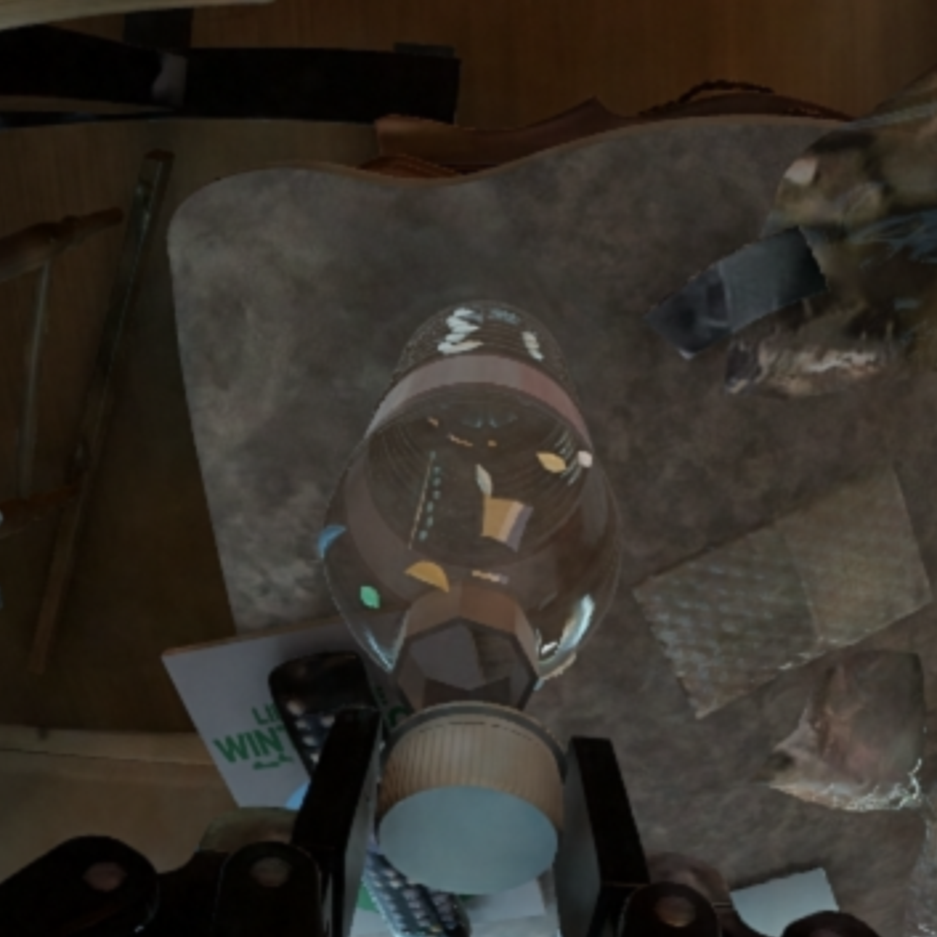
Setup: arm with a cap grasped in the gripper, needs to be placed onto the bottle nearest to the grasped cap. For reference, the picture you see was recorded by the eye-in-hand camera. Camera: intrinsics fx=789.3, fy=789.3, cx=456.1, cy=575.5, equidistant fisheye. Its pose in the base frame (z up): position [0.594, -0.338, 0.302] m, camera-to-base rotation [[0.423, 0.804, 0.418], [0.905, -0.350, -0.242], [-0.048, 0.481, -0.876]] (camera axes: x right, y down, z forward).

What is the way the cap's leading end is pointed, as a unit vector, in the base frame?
[-0.05, 0.05, -1.00]
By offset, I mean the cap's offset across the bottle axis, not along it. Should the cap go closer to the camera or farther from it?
Closer
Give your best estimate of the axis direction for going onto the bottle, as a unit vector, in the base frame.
[0.00, 0.00, -1.00]
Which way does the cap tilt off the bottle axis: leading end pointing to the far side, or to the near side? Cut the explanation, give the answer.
near side
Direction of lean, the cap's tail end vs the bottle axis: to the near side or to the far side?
far side
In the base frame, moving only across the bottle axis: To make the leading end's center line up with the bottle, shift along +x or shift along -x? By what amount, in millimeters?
-x, 11.7 mm
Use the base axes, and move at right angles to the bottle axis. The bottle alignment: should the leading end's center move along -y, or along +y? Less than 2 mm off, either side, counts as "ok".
+y
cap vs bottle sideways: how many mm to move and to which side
2.4 mm, left
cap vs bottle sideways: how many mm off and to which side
2.4 mm, right
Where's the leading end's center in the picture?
(472, 769)
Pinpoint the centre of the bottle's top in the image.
(463, 680)
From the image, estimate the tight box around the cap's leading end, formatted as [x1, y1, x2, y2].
[380, 699, 567, 828]
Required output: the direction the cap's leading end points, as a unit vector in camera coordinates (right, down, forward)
[0.07, -0.54, 0.84]
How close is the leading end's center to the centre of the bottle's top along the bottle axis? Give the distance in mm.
8.2 mm
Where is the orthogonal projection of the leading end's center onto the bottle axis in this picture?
(461, 712)
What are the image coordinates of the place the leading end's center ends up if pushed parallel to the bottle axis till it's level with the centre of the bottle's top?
(474, 737)
